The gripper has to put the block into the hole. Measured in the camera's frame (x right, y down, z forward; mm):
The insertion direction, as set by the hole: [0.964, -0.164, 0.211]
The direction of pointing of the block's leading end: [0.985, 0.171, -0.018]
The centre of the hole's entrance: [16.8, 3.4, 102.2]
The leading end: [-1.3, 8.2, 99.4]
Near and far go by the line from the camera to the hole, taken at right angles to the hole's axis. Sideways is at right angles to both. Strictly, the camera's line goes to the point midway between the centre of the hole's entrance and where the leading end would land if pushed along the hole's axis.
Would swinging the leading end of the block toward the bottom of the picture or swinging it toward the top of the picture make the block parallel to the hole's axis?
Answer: up

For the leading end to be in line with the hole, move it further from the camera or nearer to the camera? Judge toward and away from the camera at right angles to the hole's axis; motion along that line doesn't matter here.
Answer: nearer

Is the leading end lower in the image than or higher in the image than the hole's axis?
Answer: lower

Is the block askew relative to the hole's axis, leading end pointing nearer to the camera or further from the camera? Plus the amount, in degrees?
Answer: 12° nearer
